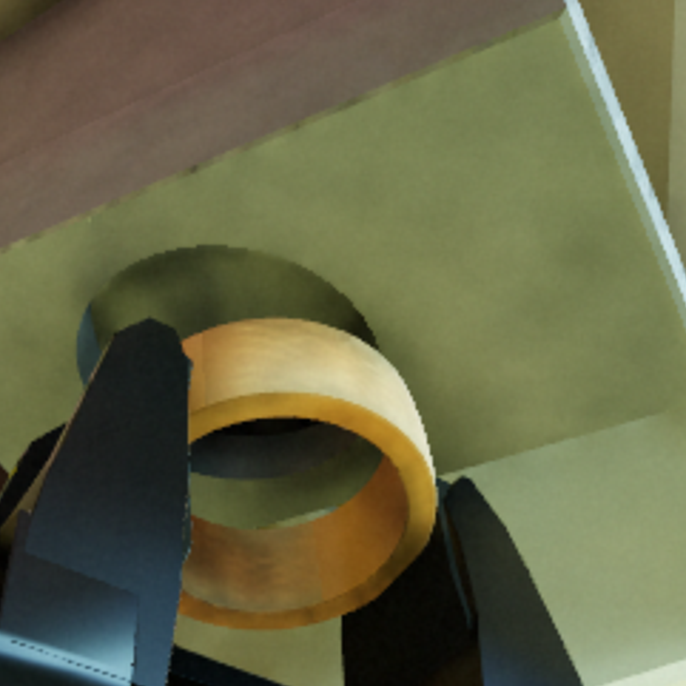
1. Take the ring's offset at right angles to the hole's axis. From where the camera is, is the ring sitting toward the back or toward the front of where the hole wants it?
back
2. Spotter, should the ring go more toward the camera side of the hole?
Yes
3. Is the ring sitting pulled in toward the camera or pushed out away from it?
Pushed out away from the camera, 4.1 mm.
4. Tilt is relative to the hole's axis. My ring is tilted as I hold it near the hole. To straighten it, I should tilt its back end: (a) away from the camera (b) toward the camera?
a
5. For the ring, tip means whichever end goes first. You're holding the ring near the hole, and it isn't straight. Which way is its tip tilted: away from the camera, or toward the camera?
away
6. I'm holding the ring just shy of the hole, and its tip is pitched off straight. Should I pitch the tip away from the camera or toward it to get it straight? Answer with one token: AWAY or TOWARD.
TOWARD
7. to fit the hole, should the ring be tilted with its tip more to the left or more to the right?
right
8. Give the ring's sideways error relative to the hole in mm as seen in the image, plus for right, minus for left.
+6.7 mm
